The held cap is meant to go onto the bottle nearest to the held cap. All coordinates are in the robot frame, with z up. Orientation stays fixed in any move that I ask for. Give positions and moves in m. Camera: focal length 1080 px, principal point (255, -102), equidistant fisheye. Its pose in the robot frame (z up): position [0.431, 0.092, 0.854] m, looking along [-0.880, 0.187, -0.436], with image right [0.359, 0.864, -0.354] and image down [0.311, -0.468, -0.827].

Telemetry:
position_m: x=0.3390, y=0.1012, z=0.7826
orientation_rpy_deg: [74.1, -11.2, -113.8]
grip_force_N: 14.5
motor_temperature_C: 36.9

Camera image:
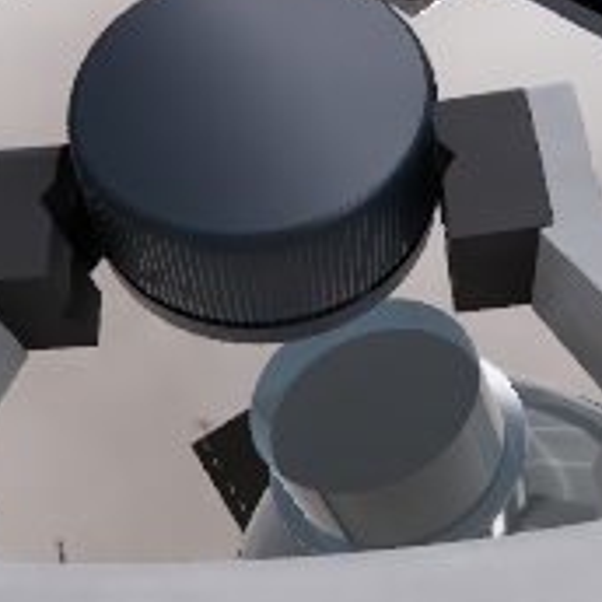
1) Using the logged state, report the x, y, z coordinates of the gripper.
x=0.3390, y=0.1012, z=0.7826
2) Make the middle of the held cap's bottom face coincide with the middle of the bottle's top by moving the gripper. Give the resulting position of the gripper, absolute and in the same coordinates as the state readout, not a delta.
x=0.3405, y=0.1002, z=0.7440
